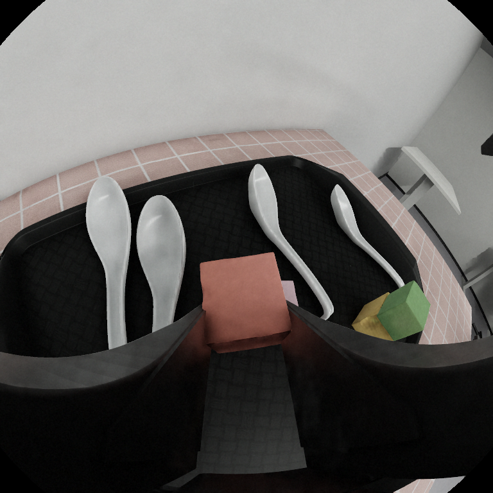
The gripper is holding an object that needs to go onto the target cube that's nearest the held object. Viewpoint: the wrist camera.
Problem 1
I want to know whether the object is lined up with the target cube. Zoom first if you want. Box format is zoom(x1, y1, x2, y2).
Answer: zoom(130, 180, 360, 410)
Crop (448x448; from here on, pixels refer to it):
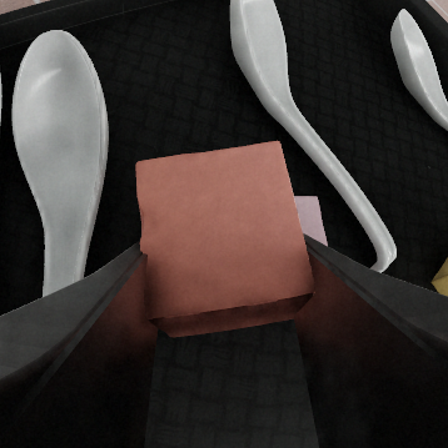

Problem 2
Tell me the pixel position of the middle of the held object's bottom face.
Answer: (223, 265)

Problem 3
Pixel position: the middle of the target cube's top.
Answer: (282, 241)

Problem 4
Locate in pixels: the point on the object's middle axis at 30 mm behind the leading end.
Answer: (218, 225)

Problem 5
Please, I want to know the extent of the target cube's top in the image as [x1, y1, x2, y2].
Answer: [224, 192, 337, 296]

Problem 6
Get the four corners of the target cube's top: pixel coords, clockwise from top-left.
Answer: (224, 192), (317, 194), (337, 287), (238, 296)

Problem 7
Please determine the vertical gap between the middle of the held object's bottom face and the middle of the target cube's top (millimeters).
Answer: 9 mm

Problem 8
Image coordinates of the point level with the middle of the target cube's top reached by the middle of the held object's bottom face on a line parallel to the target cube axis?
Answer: (214, 273)

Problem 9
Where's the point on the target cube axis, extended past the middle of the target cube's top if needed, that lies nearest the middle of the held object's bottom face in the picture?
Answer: (294, 231)

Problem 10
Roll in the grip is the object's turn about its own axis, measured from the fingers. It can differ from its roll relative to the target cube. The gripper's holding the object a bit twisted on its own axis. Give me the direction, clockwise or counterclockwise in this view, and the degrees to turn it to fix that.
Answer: Clockwise, 7°

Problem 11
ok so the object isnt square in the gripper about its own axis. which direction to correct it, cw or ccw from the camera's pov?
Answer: cw

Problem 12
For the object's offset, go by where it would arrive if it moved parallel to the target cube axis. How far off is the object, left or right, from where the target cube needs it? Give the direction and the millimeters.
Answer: 22 mm left

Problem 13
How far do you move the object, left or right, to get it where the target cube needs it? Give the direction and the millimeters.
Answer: 22 mm right

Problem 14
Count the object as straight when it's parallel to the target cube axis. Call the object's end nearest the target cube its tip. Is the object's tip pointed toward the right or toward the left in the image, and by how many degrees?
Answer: Toward the right, 20°

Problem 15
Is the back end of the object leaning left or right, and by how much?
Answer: Left, 20°

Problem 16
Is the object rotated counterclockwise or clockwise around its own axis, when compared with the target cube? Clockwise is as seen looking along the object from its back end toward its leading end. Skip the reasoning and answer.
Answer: counterclockwise

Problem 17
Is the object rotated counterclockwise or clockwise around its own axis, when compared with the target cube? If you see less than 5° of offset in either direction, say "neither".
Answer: neither

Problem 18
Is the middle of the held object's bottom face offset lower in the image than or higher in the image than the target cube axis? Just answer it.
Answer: lower
